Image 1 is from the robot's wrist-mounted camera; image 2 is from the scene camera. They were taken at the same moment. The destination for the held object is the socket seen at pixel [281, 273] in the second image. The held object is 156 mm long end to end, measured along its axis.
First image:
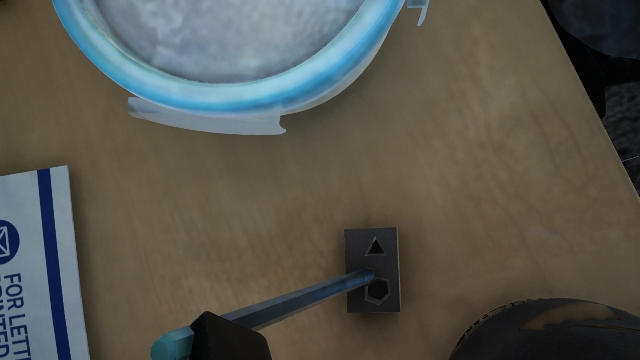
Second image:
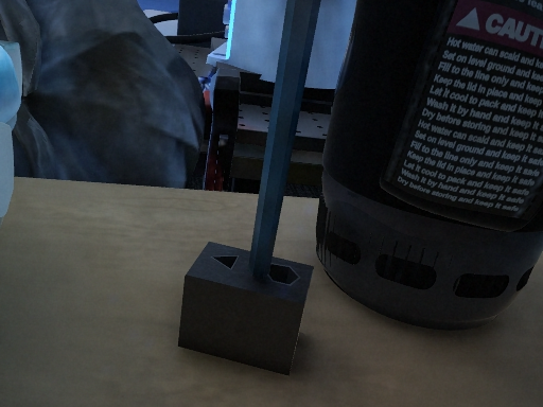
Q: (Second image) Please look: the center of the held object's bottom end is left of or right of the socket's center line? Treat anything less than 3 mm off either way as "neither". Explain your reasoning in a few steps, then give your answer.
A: Leading end at [258, 271], socket at [281, 273]
Gap along the axis ≈ 1.0 mm
Pushed straight in, it lands at [257, 274]
Its miss has a component of 23.5 px left
Scale that way ≈ 3.02 px/mm
Offset = 23.5 / 3.02 = 7.8 mm
=> left
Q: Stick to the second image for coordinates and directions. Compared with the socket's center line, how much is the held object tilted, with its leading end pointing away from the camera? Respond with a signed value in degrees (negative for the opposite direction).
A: 13
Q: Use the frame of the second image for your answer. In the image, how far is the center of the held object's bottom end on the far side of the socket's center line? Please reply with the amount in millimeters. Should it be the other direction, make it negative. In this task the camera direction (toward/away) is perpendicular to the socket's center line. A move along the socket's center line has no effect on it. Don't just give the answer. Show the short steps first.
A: Leading end at [258, 271], socket at [281, 273]
Gap along the axis ≈ 1.0 mm
Pushed straight in, it lands at [257, 274]
Its miss has a component of 4.8 px toward the camera
Scale that way ≈ 1.62 px/mm
Offset = 4.8 / 1.62 = 3.0 mm
=> -3.0
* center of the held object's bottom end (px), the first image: [368, 275]
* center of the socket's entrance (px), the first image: [377, 291]
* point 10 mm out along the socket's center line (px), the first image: [376, 293]
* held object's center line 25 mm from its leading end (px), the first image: [350, 281]
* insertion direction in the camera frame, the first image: [0.14, 0.08, 0.99]
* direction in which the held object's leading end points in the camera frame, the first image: [0.37, 0.04, 0.93]
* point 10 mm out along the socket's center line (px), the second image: [286, 247]
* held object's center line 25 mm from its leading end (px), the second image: [268, 212]
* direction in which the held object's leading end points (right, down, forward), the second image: [-0.13, 0.78, 0.61]
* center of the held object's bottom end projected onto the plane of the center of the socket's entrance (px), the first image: [368, 275]
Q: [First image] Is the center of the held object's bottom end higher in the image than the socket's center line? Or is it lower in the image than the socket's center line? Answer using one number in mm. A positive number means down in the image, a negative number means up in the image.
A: -7.3
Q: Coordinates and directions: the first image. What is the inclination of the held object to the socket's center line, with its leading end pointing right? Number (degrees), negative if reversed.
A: 13
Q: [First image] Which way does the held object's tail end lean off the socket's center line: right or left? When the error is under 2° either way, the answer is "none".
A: left
